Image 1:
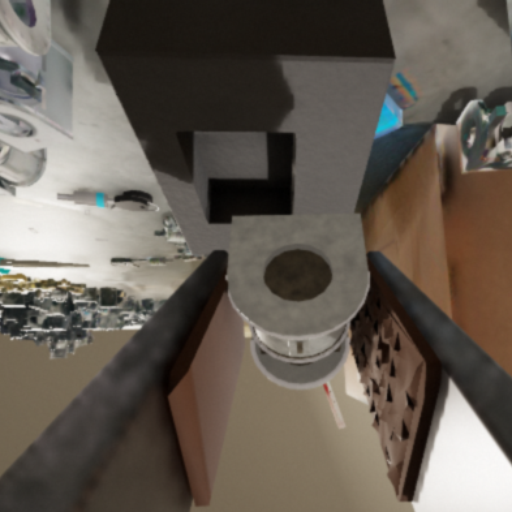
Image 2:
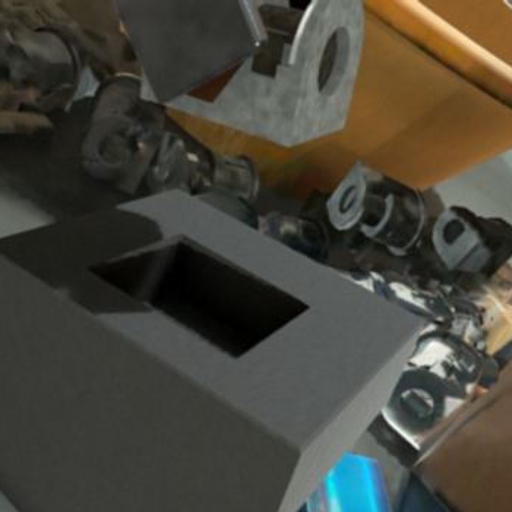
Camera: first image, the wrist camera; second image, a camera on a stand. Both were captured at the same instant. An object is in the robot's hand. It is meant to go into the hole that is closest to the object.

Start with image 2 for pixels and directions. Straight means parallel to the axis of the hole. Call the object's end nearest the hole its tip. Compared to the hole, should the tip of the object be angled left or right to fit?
Left.
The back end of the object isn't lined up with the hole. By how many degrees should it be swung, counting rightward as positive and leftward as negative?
+5.3°
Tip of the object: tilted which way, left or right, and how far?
5.3° to the right
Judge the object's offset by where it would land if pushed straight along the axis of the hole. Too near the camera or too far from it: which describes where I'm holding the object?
Too far from it.
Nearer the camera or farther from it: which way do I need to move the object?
Nearer the camera.
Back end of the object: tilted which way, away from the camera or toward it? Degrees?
Away from the camera, 1.8°
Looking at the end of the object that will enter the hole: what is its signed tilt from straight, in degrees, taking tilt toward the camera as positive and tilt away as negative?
1.8°
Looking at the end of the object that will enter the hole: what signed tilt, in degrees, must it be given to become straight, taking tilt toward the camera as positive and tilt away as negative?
-1.8°
